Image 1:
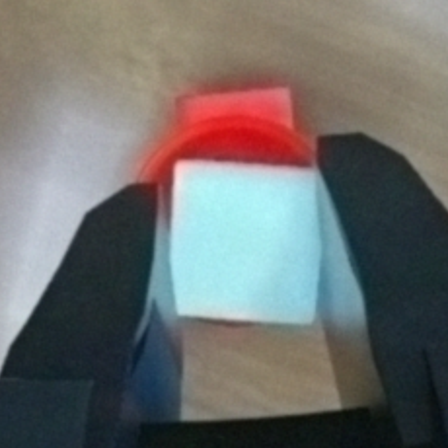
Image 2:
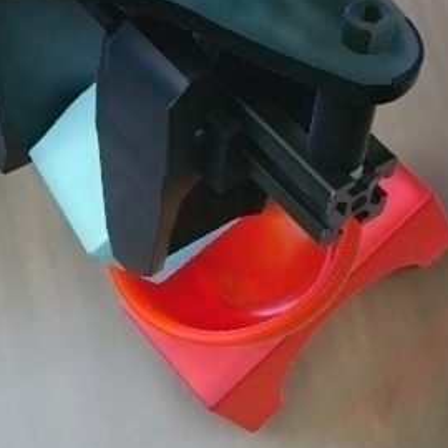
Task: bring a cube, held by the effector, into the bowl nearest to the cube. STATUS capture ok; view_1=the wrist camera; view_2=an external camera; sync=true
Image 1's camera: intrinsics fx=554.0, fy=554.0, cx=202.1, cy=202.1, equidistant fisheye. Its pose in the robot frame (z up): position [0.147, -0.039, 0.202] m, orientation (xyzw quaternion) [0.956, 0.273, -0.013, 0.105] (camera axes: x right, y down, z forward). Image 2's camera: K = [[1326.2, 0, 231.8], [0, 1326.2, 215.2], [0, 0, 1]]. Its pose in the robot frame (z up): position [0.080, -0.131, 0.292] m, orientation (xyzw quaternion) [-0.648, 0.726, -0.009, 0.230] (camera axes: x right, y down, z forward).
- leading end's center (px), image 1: [246, 226]
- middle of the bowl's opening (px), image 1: [236, 226]
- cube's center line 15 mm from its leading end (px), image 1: [246, 237]
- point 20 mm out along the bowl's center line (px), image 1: [233, 252]
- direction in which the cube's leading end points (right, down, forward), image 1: [0.08, -0.08, 0.99]
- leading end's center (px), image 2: [180, 189]
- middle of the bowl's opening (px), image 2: [226, 211]
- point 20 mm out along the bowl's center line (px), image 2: [186, 172]
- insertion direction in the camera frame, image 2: [0.32, 0.31, 0.89]
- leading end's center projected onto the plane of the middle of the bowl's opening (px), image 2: [206, 213]
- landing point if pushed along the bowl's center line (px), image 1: [247, 212]

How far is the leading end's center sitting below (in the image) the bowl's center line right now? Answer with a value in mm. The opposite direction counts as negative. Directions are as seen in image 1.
-3.1

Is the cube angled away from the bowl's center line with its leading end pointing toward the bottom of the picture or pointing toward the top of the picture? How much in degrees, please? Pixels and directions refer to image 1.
7° down

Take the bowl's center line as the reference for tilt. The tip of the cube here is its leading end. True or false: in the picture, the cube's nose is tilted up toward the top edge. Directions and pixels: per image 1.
False

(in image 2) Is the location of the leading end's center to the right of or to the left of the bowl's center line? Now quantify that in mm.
3.8 mm left

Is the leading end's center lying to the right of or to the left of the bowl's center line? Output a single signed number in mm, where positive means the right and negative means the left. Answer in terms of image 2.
-3.8
